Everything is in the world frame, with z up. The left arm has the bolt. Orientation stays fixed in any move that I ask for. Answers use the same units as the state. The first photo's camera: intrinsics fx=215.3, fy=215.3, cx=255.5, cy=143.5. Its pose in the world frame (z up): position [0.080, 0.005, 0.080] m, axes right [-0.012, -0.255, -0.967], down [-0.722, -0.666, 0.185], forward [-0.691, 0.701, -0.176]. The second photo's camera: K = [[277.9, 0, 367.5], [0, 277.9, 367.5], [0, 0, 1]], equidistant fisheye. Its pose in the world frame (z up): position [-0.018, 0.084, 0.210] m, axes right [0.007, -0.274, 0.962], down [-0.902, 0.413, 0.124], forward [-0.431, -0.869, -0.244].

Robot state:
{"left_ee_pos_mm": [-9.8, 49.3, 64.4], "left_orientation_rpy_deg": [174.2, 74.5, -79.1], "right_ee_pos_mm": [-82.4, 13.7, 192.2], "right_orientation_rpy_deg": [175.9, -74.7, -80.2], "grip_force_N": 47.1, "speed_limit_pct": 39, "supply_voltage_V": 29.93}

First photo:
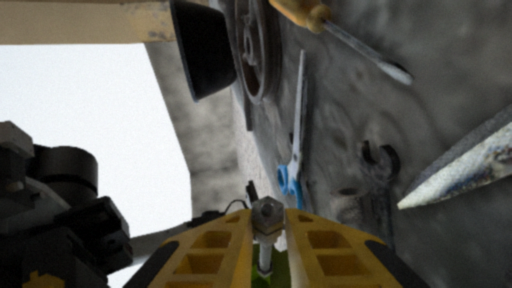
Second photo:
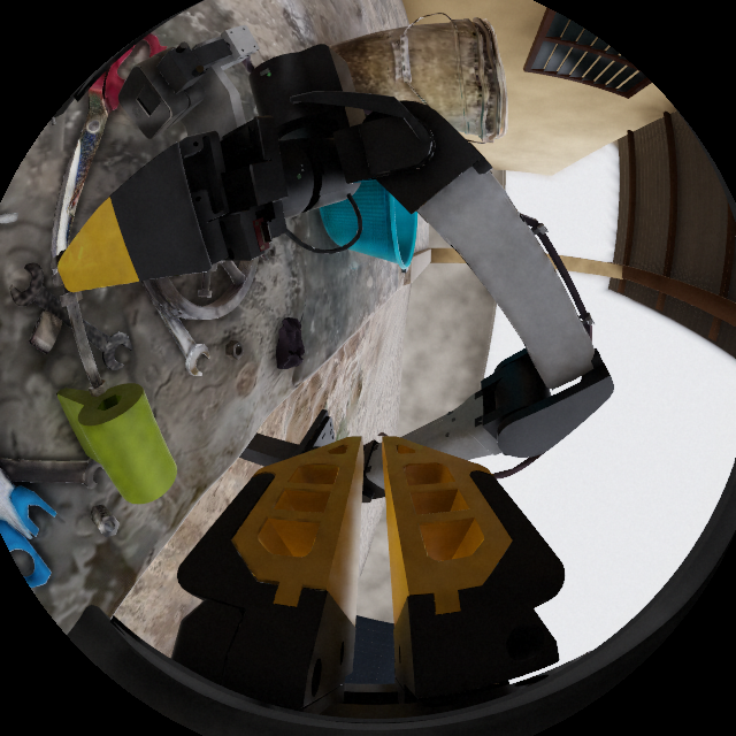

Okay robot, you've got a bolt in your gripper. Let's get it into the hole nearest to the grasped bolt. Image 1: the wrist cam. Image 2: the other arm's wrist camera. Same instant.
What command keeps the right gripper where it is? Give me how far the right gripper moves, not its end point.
[0.0, 0.0, 0.0]
